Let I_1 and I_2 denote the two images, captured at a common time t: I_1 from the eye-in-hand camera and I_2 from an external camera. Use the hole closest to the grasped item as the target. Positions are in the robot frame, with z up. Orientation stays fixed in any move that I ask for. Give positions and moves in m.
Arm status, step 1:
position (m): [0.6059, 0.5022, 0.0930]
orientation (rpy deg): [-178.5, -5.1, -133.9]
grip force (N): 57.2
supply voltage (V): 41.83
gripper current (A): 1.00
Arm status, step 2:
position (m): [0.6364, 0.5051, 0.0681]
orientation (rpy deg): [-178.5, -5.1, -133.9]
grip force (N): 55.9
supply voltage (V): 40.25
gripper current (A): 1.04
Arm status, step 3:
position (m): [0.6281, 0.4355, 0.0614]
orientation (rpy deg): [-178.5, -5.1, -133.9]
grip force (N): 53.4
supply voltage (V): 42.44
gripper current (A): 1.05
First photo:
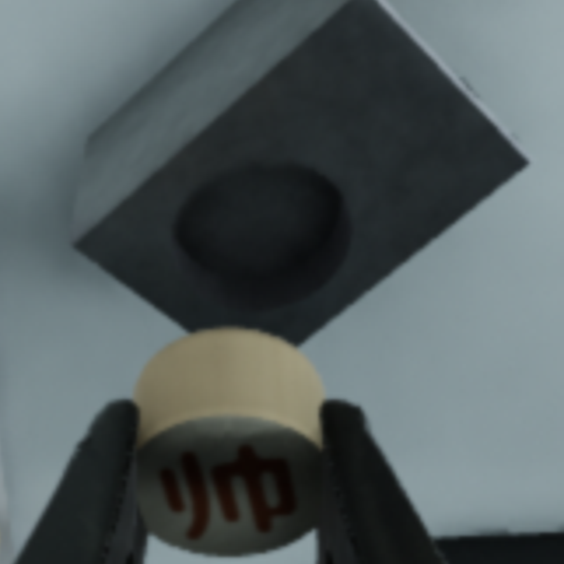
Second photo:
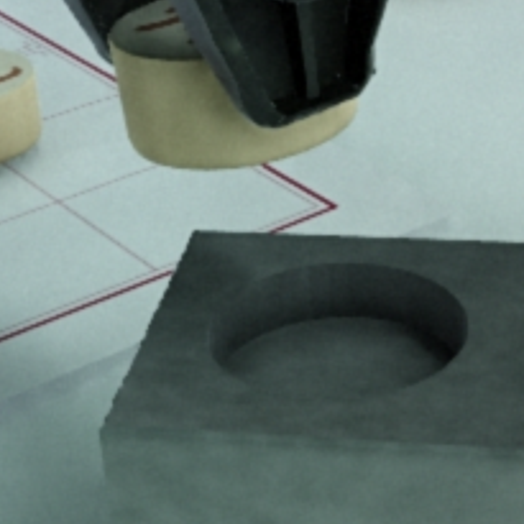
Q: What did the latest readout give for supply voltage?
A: 42.44 V
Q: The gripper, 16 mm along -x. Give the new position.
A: [0.6121, 0.4355, 0.0614]
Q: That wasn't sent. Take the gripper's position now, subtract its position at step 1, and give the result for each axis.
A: [0.0222, -0.0667, -0.0316]
